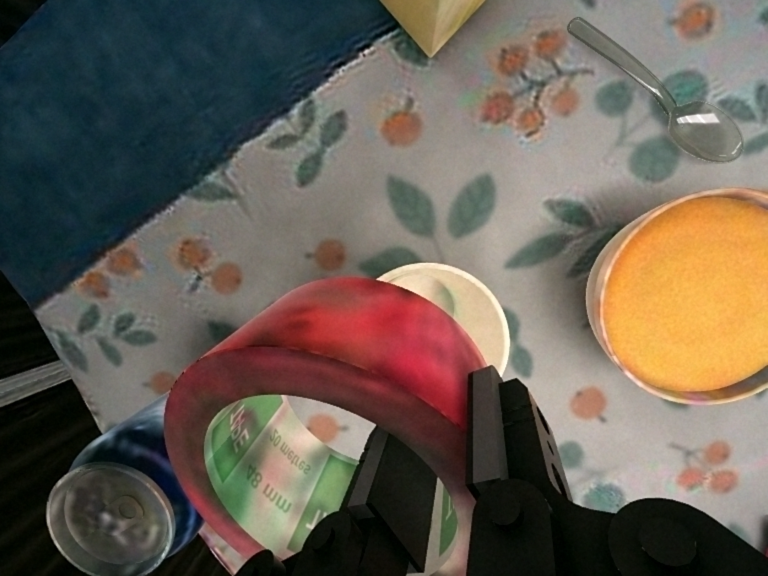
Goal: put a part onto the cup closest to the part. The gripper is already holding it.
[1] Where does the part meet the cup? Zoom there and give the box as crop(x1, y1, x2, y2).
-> crop(180, 166, 590, 576)
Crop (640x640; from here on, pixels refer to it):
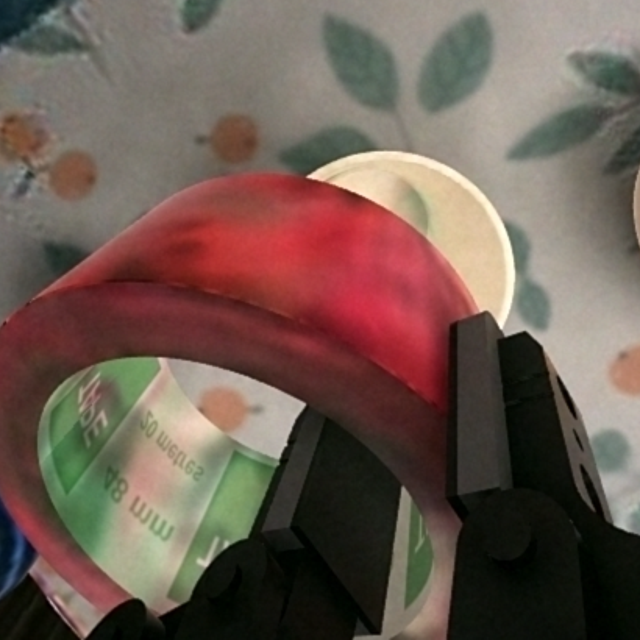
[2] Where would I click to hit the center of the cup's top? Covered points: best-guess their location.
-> [383, 281]
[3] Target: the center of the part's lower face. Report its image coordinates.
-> [288, 358]
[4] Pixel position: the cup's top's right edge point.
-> [516, 285]
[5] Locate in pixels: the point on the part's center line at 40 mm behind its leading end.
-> [227, 493]
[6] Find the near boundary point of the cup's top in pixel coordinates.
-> [388, 150]
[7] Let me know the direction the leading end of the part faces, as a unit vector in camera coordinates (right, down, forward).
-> [0.25, -0.36, 0.90]
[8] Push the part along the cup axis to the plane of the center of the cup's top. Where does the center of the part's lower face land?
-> [295, 328]
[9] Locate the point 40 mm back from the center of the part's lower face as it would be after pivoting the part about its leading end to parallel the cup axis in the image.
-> [265, 458]
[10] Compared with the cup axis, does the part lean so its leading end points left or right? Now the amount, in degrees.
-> Right, 11°
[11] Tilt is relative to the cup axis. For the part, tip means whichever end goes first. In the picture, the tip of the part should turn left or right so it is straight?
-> left
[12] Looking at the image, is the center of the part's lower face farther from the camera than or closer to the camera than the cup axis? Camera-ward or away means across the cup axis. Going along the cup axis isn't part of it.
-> Farther
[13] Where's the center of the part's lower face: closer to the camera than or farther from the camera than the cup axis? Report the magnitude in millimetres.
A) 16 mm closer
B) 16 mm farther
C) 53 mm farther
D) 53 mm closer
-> B
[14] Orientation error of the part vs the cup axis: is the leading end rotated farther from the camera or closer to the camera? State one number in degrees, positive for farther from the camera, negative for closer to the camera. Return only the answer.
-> -14
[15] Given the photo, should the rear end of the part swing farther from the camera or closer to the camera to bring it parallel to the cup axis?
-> Closer
